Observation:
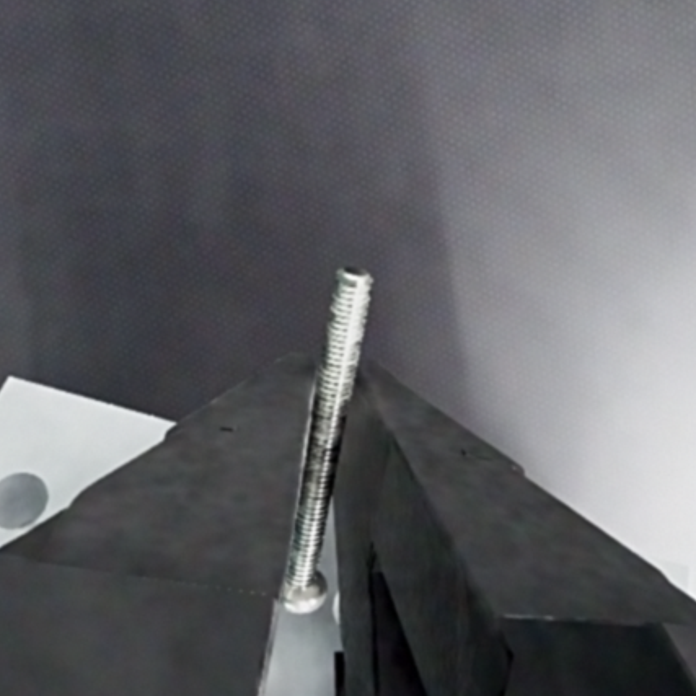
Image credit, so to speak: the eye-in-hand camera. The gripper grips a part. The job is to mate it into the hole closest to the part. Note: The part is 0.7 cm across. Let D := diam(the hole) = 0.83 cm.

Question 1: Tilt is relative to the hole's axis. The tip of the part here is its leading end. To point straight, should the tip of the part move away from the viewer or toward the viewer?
away
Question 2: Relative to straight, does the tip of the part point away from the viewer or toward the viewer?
toward
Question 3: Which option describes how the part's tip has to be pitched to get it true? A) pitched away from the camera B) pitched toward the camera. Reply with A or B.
A
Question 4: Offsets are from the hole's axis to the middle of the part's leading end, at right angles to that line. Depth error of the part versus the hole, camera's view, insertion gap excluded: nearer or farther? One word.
nearer
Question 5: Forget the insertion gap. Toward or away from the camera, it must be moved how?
Away from the camera
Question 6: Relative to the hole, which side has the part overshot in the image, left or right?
Left
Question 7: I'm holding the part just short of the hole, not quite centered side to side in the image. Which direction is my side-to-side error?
Leftward.
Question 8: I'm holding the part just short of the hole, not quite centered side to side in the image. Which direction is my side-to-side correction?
Rightward.
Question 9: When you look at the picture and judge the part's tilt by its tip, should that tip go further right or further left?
The tip should go further right.
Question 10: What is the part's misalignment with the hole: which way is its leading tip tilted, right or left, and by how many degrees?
Left, 6 degrees
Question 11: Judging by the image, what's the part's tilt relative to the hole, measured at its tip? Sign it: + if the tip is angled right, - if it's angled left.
-6°
